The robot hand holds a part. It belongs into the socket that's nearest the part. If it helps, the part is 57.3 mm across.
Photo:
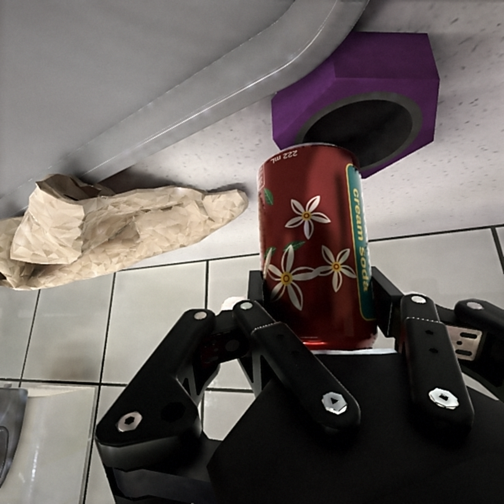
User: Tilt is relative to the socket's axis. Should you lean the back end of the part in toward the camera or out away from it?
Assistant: toward

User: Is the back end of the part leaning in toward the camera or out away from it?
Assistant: away

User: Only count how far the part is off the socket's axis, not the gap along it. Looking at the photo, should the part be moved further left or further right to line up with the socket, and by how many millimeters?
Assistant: Further right, 28 mm

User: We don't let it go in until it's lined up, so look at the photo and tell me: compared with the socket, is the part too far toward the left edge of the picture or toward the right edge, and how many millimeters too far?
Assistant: Toward the left edge, 28 mm

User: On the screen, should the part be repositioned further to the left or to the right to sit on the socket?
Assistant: It should be repositioned further to the right.
